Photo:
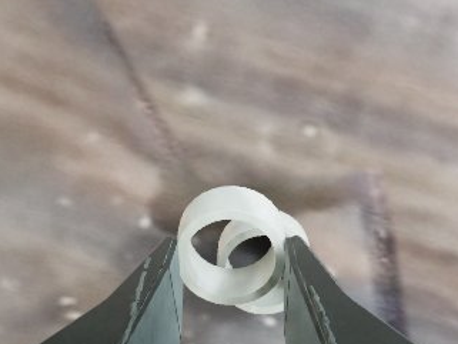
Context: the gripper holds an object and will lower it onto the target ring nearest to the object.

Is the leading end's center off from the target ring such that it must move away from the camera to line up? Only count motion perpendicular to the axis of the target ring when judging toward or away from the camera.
Yes
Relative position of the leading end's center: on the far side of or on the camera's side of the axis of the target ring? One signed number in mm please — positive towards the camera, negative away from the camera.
13.6
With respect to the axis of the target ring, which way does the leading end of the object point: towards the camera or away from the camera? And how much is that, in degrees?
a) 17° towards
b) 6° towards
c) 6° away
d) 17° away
b
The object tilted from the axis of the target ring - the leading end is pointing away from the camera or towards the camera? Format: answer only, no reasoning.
Towards
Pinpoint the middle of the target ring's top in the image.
[264, 271]
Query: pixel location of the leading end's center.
[231, 232]
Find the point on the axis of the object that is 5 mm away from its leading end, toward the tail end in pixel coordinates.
[231, 245]
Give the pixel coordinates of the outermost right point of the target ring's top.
[313, 272]
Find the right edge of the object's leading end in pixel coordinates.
[284, 233]
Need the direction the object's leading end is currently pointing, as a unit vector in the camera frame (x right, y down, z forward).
[0.01, -0.36, 0.93]
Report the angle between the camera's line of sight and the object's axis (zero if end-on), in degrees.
31°
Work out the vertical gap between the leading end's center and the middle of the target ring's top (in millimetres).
9.6 mm
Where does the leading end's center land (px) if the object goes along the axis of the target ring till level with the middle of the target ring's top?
[232, 213]
